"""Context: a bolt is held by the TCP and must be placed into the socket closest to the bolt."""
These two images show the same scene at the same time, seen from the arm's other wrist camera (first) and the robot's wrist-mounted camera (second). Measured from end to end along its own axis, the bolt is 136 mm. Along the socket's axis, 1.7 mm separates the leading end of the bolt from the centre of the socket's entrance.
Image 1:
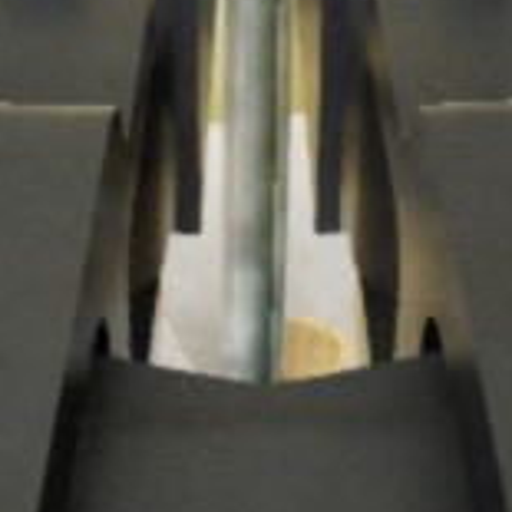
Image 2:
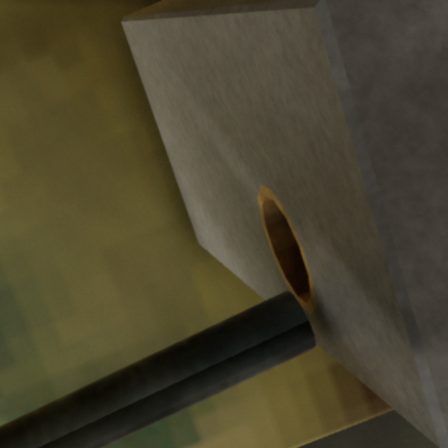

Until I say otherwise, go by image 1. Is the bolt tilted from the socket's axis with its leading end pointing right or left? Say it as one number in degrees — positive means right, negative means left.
+2
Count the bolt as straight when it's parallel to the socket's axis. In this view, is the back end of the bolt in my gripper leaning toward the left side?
Yes
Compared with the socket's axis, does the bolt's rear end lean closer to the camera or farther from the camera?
Closer
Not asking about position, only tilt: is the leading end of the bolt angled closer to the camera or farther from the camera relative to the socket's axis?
Farther
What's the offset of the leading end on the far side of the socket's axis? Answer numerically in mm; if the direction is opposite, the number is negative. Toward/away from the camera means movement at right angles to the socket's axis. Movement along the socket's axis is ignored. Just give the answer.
-6
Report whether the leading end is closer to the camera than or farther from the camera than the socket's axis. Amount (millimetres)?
Closer, 6 mm
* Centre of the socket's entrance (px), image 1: [287, 349]
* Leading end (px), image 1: [252, 368]
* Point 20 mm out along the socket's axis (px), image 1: [301, 169]
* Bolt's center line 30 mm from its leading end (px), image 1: [256, 86]
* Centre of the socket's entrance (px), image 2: [285, 249]
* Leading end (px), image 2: [300, 319]
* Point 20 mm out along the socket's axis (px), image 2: [84, 332]
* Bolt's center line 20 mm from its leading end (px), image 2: [99, 415]
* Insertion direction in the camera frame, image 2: [0.92, -0.38, -0.05]
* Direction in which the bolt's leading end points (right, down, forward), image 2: [0.90, -0.43, -0.04]
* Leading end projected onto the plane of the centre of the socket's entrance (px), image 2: [317, 312]
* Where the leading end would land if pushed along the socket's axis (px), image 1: [251, 382]
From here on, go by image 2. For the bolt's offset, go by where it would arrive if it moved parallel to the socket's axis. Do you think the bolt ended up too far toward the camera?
Yes
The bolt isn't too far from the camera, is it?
No, it isn't.
